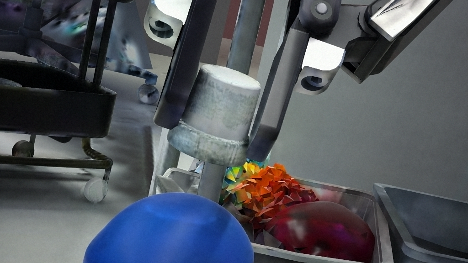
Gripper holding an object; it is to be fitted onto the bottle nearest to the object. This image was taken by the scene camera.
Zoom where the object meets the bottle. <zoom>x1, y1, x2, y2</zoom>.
<zoom>50, 10, 290, 250</zoom>
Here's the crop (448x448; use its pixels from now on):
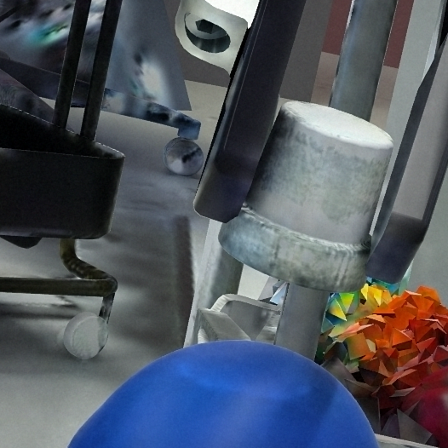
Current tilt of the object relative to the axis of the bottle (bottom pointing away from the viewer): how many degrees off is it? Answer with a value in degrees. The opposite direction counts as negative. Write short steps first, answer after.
If it were straight, the object would be seen about 80° from end-on
It's seen about 75° from end-on
Its back end leans 80 - 75 = 5° toward the viewer, so its bottom points away from the viewer
Final answer: 5
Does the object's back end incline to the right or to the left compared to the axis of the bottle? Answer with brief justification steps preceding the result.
Bottom at [290, 262]
20 mm back along its center line: [329, 149]
If it were straight, that would be at [317, 144]
The difference has a component of 12.8 px to the right
At about 6.16 px/mm, that's 12.8 / 6.16 = 2.1 mm
Its back end leans asin(2.1 / 20) = 6° that way, so its bottom points to the left
Final answer: Right
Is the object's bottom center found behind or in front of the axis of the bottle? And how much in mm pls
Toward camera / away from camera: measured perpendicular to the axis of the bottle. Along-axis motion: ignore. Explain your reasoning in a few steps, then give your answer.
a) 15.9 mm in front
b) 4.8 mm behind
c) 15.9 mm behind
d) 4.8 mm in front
Bottom at [290, 262], bottle at [265, 347]
Gap along the axis ≈ 15.9 mm
Pushed straight on, it lands at [269, 354]
Its miss has a component of 6.1 px toward the viewer
Scale that way ≈ 1.28 px/mm
Offset = 6.1 / 1.28 = 4.8 mm
Final answer: d
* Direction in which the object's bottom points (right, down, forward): [-0.32, 0.92, 0.25]
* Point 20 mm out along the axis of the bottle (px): [291, 232]
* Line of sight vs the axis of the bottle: 78°
